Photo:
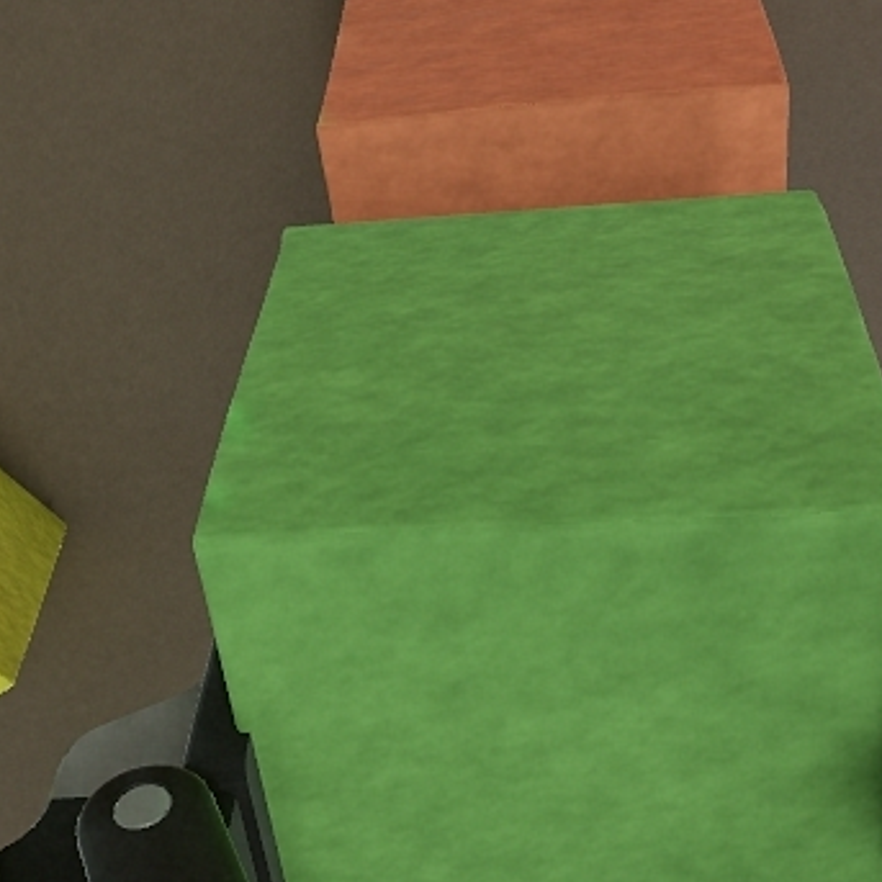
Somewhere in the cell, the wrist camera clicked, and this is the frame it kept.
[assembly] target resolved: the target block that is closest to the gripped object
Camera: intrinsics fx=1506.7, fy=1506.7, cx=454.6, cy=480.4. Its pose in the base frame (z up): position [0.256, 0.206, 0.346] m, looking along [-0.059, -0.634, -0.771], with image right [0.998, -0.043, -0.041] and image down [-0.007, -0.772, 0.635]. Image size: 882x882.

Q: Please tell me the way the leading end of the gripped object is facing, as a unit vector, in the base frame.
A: [-0.01, -0.08, -1.00]

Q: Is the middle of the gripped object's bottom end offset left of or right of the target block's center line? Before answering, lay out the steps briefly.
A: Leading end at (559, 428), target block at (564, 303)
Gap along the axis ≈ 29.1 mm
Pushed straight on, it lands at (557, 303)
Its miss has a component of 7.9 px left
Scale that way ≈ 7.06 px/mm
Offset = 7.9 / 7.06 = 1.1 mm
Final answer: left

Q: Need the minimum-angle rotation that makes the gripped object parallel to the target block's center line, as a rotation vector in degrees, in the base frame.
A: [4, -1, 0]

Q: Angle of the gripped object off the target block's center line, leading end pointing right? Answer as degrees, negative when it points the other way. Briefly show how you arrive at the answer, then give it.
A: Leading end at (559, 428)
50 mm back along its center line: (572, 702)
If it were straight, that would be at (565, 728)
The difference has a component of 7.8 px right
At about 9.94 px/mm, that's 7.8 / 9.94 = 0.8 mm
Its rear end leans asin(0.8 / 50) = 1° that way, so its leading end points left
Final answer: -1

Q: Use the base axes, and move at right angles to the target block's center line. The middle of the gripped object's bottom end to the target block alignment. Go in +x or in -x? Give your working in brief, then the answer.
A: Move right ≈ 1.1 mm, along [1.00, 0.02, 0.00]
Move away from the camera ≈ 0.0 mm, along [0.02, -1.00, 0.00]
x: 1.1 × 1.0 + 0.0 × 0.02 = 1.1 mm
Final answer: +x

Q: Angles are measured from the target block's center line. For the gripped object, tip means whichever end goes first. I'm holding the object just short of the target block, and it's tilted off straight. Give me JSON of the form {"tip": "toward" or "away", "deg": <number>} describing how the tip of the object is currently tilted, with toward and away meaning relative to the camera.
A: {"tip": "away", "deg": 4}

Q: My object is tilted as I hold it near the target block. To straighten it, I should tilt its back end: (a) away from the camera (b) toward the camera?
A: a

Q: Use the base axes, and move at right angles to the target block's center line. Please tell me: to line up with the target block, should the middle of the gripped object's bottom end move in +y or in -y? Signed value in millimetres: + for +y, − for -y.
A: 0.0

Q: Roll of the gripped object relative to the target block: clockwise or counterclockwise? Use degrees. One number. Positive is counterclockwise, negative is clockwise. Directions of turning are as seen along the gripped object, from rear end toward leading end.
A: -1

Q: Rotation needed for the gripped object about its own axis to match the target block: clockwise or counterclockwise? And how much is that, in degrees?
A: counterclockwise, 1°
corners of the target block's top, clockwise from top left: (310, 122), (792, 77), (783, 460), (381, 486)
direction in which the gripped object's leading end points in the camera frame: [0.03, -0.58, 0.82]
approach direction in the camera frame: [0.04, -0.64, 0.77]
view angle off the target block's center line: 33°
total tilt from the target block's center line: 4°
